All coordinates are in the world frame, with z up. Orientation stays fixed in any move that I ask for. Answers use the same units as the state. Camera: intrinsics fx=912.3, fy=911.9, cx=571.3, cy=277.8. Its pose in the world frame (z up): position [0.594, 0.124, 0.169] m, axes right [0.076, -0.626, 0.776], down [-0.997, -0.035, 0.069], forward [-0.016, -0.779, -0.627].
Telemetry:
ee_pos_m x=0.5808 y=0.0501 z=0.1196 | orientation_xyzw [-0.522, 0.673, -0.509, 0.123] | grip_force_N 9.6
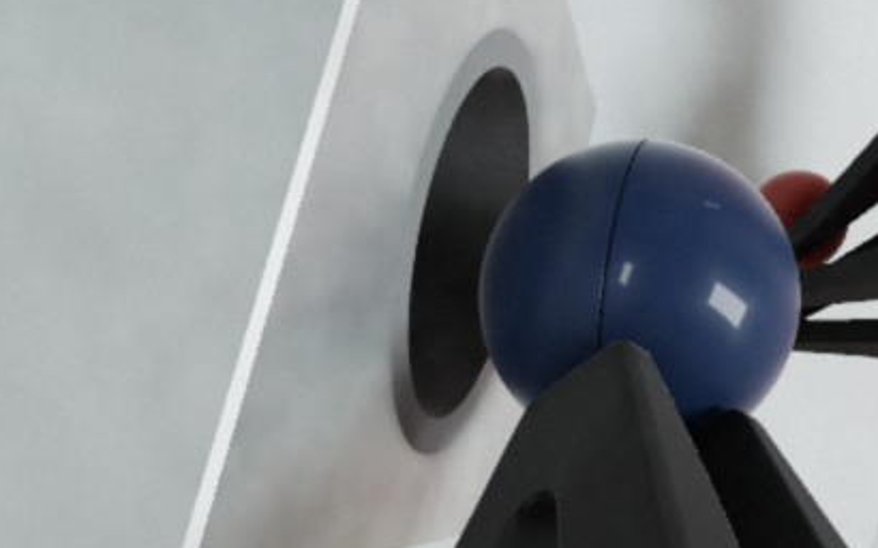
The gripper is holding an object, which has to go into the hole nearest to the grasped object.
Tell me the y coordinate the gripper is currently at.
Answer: 0.0501 m
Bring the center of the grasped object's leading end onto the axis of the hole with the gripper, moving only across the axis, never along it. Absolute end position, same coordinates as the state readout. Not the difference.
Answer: x=0.5846 y=0.0497 z=0.1199
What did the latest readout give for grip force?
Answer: 9.6 N
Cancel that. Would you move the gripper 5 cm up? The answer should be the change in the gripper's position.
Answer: x=0.0000 y=0.0000 z=0.0500
